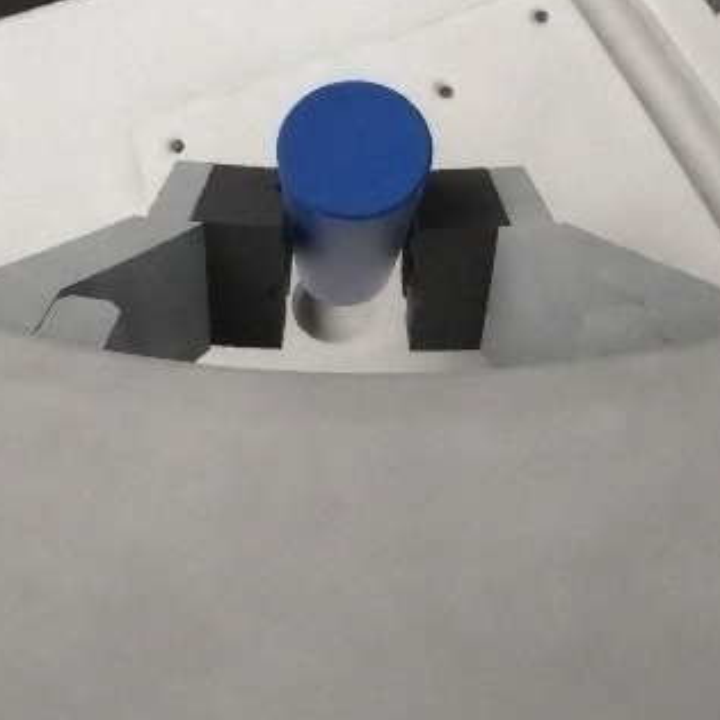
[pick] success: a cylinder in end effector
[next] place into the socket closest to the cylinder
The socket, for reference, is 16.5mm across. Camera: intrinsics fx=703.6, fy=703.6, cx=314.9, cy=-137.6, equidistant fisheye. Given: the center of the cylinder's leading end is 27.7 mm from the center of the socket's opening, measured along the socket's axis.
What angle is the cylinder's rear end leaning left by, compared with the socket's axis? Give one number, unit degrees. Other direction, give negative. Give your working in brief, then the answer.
Lower end at (344, 261)
30 mm back along its center line: (349, 205)
If it were straight, that would be at (324, 204)
The difference has a component of 25.6 px right
At about 8.2 px/mm, that's 25.6 / 8.2 = 3.1 mm
Its rear end leans asin(3.1 / 30) = 6° that way, so its lower end points left
Final answer: -6

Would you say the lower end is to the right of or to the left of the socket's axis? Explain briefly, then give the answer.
Lower end at (344, 261), socket at (334, 302)
Gap along the axis ≈ 27.7 mm
Pushed straight in, it lands at (356, 293)
Its miss has a component of 21.4 px right
Scale that way ≈ 5.17 px/mm
Offset = 21.4 / 5.17 = 4.1 mm
Final answer: right

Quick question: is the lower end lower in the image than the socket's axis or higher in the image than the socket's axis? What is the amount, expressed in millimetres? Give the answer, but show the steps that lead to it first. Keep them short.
Lower end at (344, 261), socket at (334, 302)
Gap along the axis ≈ 27.7 mm
Pushed straight in, it lands at (356, 293)
Its miss has a component of 8.1 px toward the top of the picture
Scale that way ≈ 4.77 px/mm
Offset = 8.1 / 4.77 = 1.7 mm
Final answer: 1.7 mm higher
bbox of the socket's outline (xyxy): [292, 263, 377, 342]
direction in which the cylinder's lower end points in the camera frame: [0.01, 0.72, 0.69]
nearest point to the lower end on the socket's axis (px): (318, 272)
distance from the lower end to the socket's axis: 4.5 mm
